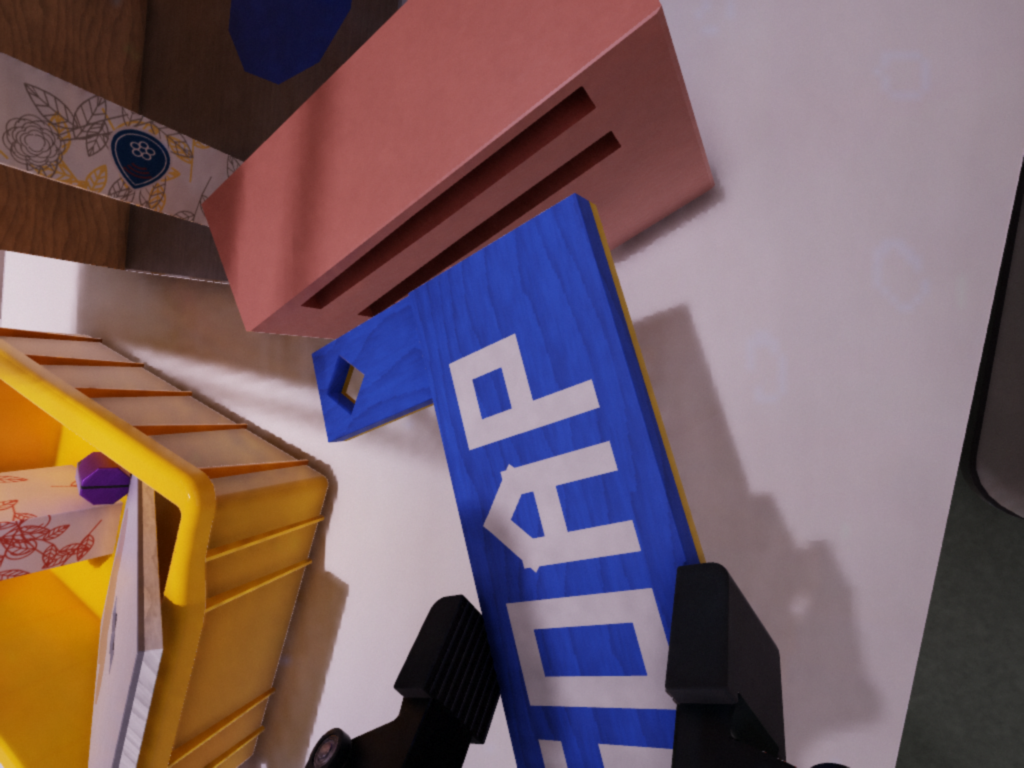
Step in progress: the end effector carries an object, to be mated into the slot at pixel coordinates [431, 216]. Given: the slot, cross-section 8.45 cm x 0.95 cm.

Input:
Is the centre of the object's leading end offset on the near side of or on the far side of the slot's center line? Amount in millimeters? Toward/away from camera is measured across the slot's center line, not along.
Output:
Near side, 1.0 mm
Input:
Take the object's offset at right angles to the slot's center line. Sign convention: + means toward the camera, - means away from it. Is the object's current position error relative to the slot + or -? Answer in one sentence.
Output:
The error is +.
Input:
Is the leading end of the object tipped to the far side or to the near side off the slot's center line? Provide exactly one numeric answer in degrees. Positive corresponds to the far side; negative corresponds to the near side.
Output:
0
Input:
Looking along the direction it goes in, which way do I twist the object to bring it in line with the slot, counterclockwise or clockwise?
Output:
Twist it 9° clockwise.
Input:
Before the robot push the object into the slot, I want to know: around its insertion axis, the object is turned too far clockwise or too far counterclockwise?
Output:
Too far counterclockwise
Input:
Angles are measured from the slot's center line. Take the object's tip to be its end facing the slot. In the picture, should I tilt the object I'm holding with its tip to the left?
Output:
Yes
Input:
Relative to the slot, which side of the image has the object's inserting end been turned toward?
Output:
Right
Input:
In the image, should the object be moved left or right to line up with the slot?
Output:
Right
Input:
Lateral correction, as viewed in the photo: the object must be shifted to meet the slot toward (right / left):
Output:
Right
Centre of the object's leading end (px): (427, 291)
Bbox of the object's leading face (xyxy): [311, 192, 594, 353]
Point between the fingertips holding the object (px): (577, 633)
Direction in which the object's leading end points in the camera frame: [-0.25, -0.95, 0.18]
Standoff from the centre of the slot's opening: 16.9 mm
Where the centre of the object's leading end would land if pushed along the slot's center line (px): (400, 227)
